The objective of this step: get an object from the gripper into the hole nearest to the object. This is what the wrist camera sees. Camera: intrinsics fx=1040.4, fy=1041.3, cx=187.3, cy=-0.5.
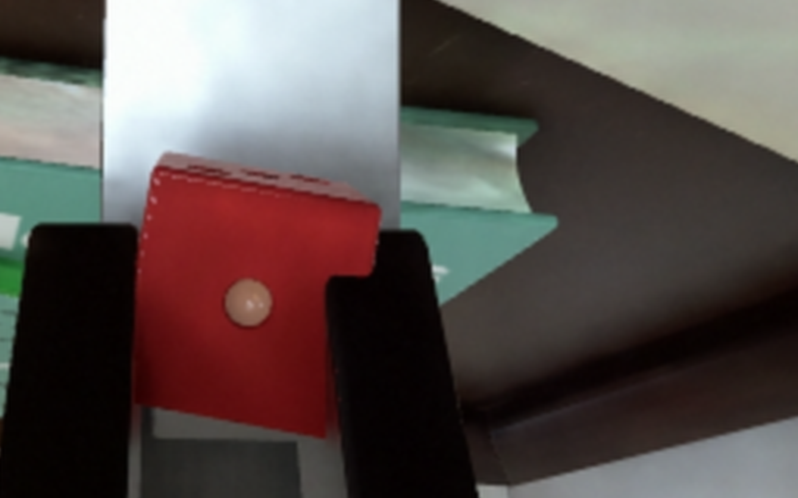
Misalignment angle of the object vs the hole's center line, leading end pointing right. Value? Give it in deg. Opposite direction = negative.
0
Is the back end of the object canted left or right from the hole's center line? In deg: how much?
0°
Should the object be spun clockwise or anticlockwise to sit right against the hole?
anticlockwise
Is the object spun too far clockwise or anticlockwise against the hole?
clockwise
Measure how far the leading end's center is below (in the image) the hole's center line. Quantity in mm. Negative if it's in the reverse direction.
-7.6
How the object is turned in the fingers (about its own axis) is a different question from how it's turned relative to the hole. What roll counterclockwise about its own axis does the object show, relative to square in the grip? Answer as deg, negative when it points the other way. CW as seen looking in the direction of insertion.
-10
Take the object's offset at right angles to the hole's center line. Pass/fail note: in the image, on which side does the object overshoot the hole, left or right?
Left
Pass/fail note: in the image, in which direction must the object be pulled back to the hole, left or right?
Right
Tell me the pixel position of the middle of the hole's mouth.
(248, 341)
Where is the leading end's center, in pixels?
(240, 262)
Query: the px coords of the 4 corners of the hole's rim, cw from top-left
(154, 242), (344, 245), (344, 441), (151, 438)
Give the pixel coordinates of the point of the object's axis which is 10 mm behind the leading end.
(245, 288)
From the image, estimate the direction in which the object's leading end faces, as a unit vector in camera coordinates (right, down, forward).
[0.01, 0.08, 1.00]
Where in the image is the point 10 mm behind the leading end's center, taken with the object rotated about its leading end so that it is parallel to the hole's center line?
(245, 287)
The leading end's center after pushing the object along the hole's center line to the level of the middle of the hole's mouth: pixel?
(236, 247)
